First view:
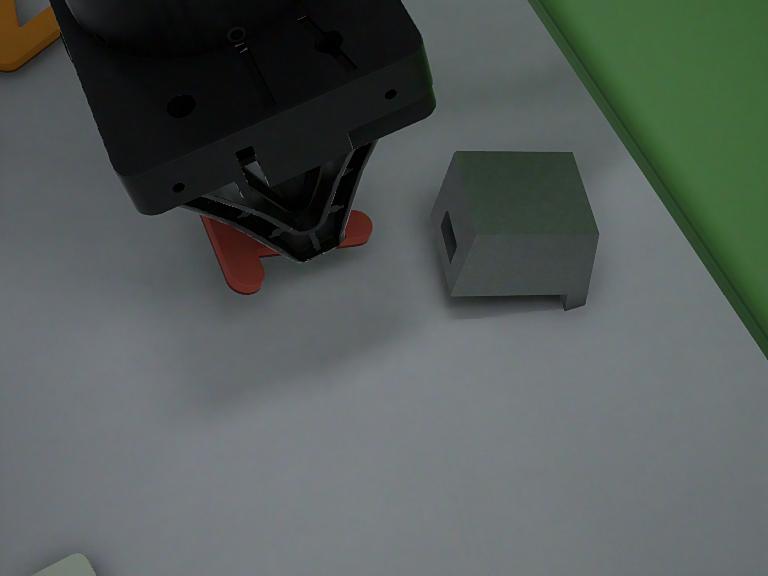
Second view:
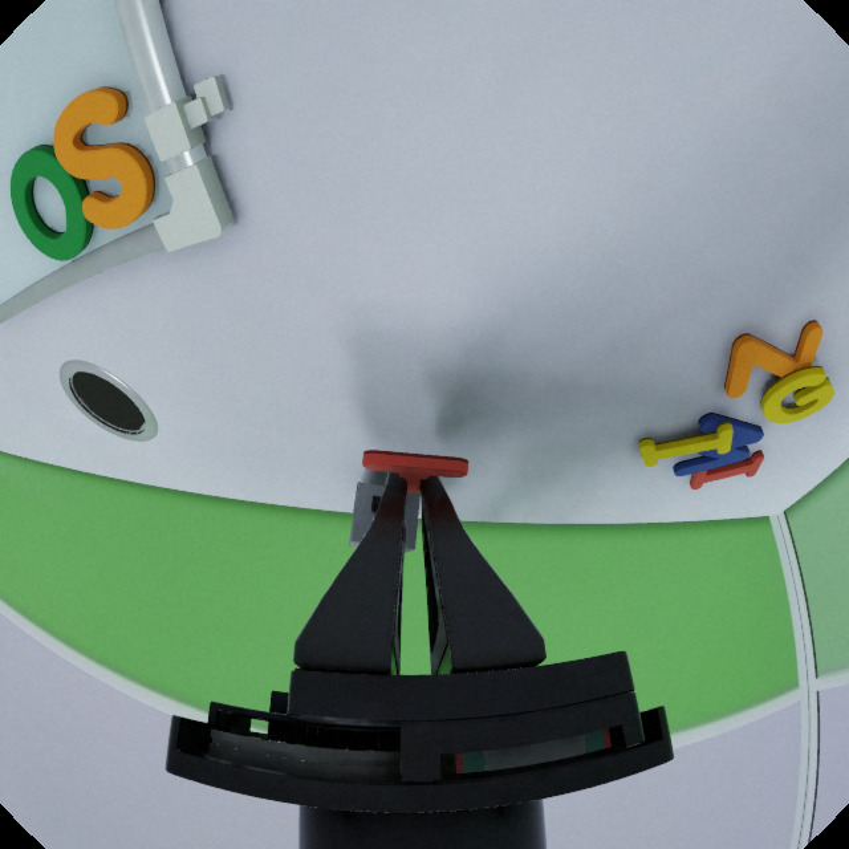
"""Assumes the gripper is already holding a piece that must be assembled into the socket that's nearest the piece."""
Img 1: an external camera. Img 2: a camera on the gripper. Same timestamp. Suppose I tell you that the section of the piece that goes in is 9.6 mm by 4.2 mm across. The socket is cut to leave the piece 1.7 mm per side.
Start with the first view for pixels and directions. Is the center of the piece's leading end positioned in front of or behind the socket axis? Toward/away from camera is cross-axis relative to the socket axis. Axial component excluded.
behind
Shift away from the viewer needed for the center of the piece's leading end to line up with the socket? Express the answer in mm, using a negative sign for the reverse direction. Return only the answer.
-8.5
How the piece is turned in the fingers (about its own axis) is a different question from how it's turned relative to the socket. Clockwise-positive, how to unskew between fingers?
-5.4°
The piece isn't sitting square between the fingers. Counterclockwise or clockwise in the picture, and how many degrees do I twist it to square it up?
Counterclockwise, 5.4°
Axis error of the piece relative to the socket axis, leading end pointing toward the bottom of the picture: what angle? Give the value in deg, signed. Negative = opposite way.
-6.0
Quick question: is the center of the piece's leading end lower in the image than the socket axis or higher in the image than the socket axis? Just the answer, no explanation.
higher
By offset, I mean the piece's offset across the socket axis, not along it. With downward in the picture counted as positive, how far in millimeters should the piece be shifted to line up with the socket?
+3.0 mm
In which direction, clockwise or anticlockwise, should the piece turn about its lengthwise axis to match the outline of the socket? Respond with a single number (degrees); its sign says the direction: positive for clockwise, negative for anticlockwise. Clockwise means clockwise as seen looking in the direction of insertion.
0.6
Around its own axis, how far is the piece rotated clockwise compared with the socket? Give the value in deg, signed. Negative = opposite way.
-0.6
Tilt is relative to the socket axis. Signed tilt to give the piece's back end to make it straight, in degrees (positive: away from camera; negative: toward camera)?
+9.0°
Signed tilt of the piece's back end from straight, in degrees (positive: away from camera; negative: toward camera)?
-9.0°
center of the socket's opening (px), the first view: (448, 236)
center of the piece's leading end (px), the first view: (370, 225)
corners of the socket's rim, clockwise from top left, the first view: (447, 208), (457, 246), (450, 264), (440, 225)
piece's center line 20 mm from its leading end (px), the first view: (301, 233)
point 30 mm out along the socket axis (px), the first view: (338, 236)
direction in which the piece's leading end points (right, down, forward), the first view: [0.90, -0.13, 0.42]
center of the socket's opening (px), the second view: (386, 505)
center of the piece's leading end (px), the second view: (413, 488)
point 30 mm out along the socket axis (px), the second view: (397, 491)
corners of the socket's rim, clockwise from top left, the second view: (372, 495), (402, 499), (400, 516), (370, 512)
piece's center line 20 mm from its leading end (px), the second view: (413, 477)
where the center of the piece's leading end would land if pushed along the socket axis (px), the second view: (404, 497)
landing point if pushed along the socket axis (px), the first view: (438, 225)
